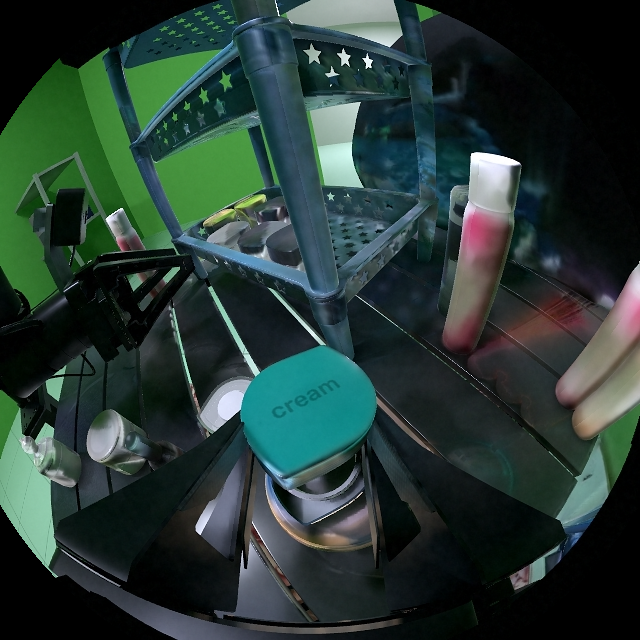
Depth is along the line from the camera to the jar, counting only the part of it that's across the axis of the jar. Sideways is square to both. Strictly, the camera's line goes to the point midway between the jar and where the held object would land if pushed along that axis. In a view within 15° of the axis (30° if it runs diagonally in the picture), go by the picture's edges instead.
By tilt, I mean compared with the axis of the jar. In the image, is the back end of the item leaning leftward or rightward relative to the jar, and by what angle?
Rightward, 14°
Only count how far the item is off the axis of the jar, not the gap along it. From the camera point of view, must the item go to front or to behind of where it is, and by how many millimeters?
To front, 12 mm
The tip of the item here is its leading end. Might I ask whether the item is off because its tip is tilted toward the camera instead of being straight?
Yes
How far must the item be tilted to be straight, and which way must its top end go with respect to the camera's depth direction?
3 degrees, top end toward the camera
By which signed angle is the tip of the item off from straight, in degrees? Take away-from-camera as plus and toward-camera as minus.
-3°
